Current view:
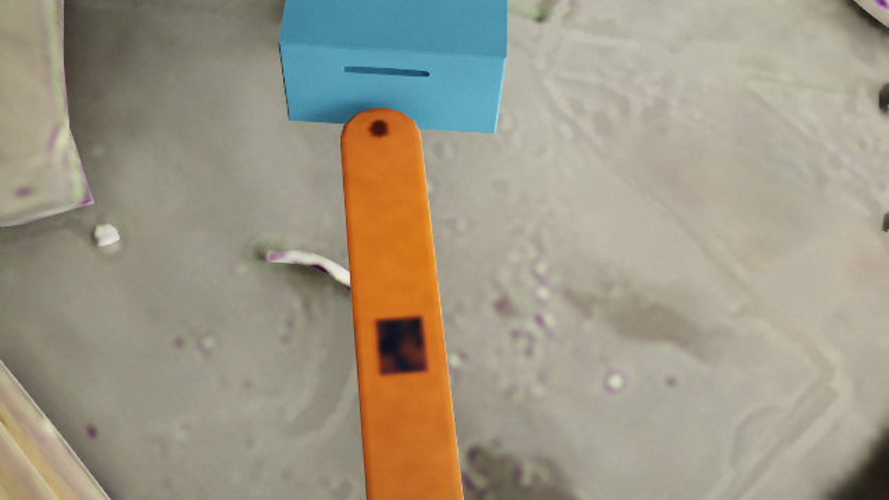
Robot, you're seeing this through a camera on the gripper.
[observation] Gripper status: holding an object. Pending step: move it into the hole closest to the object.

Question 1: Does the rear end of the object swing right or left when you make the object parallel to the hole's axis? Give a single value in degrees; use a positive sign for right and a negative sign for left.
-9
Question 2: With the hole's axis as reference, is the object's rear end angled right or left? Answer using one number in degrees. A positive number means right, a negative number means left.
9
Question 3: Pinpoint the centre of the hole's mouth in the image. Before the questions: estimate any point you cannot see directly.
(386, 71)
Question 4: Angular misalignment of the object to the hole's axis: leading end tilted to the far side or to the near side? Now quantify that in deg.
Near side, 3 degrees
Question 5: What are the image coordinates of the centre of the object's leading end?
(377, 108)
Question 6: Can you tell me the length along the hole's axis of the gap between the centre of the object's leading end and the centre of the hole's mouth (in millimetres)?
1.4 mm
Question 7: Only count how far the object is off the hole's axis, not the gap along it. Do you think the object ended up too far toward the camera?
No
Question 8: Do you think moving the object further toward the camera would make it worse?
No
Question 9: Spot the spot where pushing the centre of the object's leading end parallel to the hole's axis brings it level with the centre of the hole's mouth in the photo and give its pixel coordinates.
(378, 103)
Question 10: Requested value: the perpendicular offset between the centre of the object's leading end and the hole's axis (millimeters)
8.9 mm
